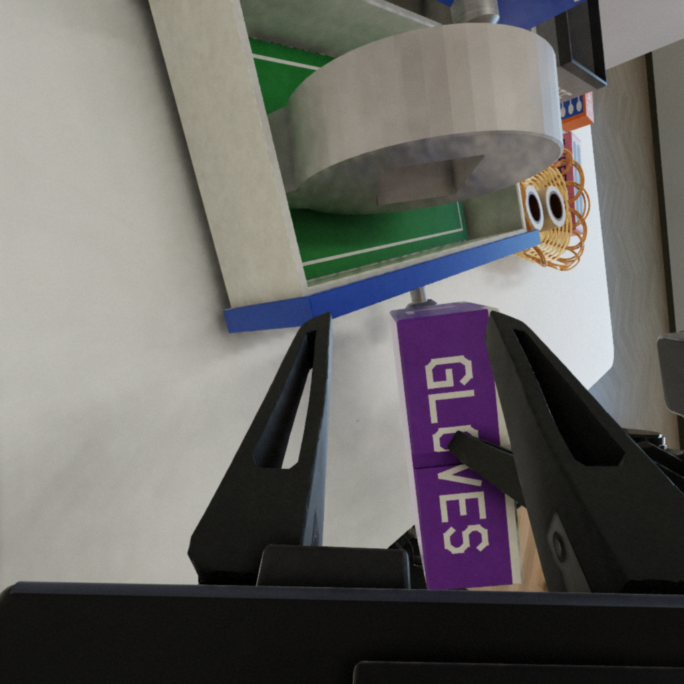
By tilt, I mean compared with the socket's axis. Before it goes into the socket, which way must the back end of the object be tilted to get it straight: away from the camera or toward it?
The back end must be tilted 3° toward the camera.

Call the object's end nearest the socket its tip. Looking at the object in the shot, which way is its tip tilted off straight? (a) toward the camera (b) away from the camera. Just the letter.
a

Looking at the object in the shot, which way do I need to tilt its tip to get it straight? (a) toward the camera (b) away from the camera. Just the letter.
b
